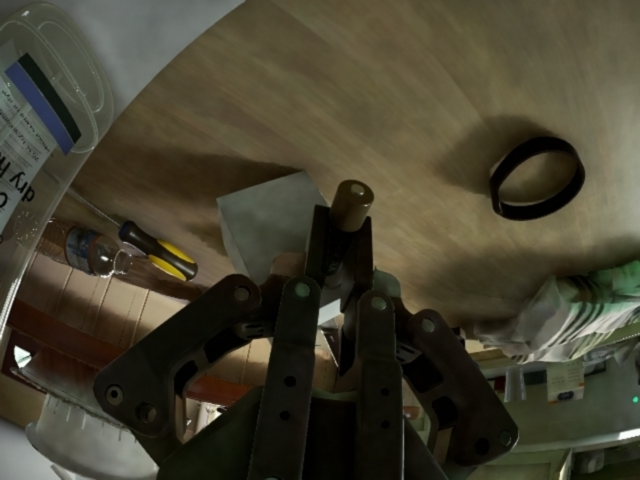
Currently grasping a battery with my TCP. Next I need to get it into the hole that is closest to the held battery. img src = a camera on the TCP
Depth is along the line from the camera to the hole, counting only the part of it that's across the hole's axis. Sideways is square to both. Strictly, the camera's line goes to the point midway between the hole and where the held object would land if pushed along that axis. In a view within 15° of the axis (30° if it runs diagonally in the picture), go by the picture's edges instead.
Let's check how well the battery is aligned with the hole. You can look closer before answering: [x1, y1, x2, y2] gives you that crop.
[270, 170, 410, 310]
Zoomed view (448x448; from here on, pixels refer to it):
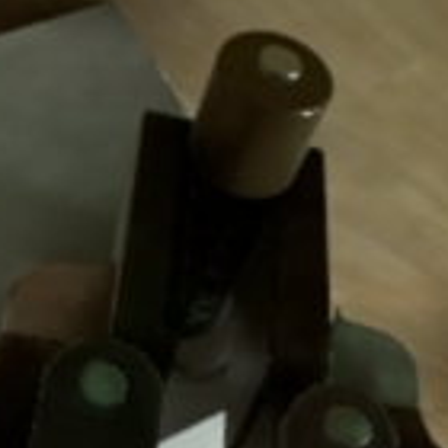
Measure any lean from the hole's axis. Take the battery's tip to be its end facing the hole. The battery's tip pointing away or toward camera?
toward
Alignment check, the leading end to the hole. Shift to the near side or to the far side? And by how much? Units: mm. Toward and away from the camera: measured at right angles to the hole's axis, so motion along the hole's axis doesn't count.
2 mm to the near side
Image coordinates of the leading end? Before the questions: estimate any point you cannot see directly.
(179, 303)
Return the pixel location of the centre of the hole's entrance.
(189, 325)
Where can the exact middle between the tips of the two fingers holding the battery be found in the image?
(221, 180)
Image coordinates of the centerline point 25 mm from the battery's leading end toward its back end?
(222, 200)
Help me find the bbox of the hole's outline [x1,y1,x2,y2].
[138, 278, 239, 374]
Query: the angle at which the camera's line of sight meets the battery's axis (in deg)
37
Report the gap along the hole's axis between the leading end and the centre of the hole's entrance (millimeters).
1
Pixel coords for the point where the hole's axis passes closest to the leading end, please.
(191, 321)
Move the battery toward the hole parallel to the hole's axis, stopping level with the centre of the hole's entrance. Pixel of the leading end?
(177, 307)
